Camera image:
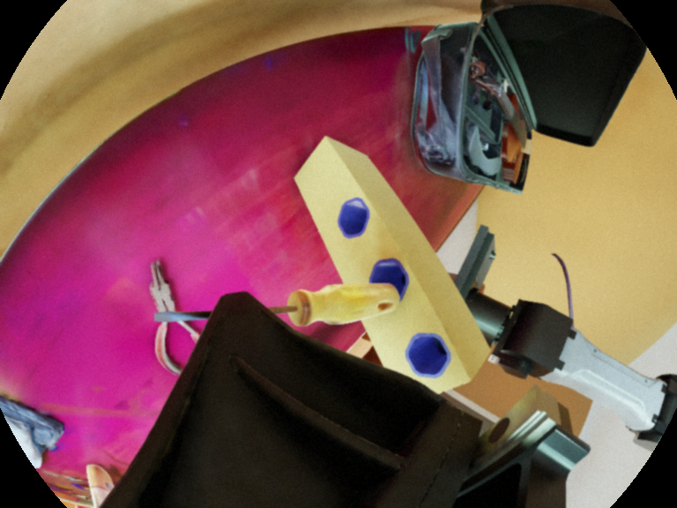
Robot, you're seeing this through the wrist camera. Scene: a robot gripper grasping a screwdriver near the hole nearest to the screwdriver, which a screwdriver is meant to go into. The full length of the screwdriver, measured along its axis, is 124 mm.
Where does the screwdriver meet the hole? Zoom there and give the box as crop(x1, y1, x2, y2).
crop(280, 200, 430, 350)
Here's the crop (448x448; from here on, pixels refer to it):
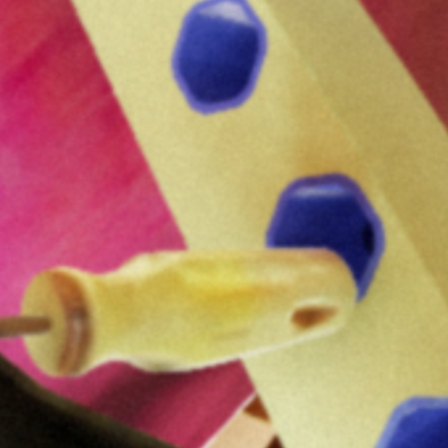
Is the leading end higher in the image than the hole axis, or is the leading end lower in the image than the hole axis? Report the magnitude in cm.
Lower, 1.0 cm
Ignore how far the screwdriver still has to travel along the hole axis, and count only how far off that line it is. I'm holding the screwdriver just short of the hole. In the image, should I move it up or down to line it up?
up
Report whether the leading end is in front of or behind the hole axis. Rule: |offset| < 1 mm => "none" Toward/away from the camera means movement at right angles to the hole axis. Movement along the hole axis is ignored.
In front
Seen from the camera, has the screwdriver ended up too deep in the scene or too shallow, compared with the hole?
Too shallow
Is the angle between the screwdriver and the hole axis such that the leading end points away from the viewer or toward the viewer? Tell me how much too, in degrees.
Toward, 2°
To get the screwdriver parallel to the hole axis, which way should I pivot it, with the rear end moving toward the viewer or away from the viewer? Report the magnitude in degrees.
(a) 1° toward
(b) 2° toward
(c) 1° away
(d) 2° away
b
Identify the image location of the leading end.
(323, 290)
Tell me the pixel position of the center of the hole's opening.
(322, 242)
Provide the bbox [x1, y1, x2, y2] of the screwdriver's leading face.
[290, 248, 359, 331]
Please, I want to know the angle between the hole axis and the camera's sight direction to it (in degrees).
33°
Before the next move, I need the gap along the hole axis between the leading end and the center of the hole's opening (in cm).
0.5 cm
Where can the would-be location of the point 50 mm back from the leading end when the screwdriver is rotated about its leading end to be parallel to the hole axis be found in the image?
(144, 321)
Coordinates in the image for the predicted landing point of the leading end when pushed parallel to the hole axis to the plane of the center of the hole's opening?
(336, 287)
